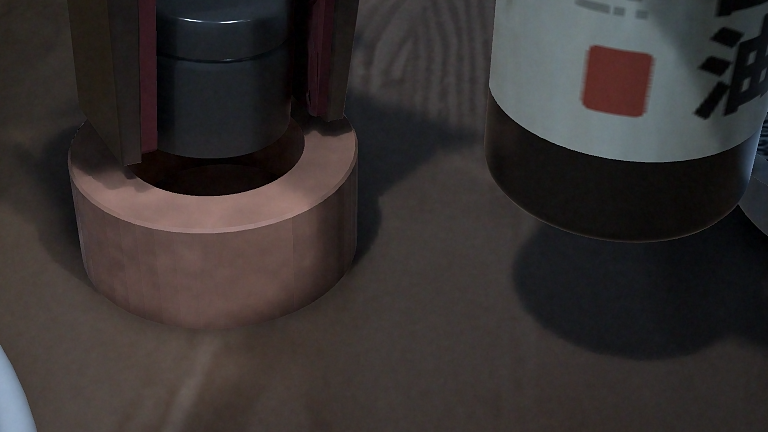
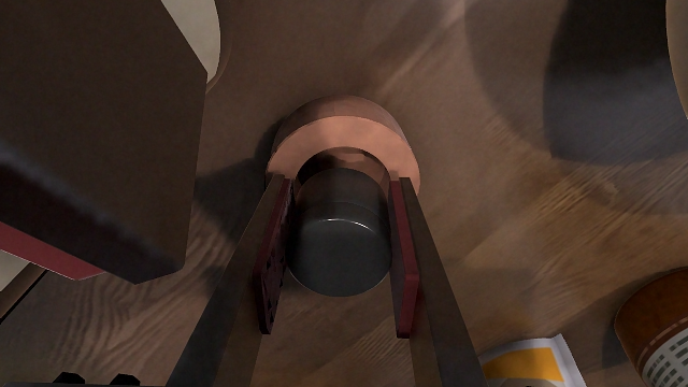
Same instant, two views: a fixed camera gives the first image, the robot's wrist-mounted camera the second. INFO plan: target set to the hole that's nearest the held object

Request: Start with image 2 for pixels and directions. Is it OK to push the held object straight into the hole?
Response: Not yet. Swing the held object's tail end 4° right, pivoting on its leading end. Move the held object 0.0010 m right and 0.0042 m to the near side. Then guide it straight in.
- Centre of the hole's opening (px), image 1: (214, 143)
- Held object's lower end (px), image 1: (206, 112)
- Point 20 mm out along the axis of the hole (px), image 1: (207, 49)
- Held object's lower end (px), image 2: (341, 208)
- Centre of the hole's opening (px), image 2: (342, 191)
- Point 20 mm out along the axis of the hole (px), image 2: (346, 226)
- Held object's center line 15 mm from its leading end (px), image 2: (339, 235)
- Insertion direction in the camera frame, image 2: [-0.05, -0.53, 0.84]
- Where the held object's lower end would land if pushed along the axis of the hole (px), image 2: (340, 201)
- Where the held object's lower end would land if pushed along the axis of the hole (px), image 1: (208, 131)
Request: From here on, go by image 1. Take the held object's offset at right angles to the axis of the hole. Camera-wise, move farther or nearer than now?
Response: Nearer
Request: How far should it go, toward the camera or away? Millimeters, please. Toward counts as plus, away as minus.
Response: +4.2 mm
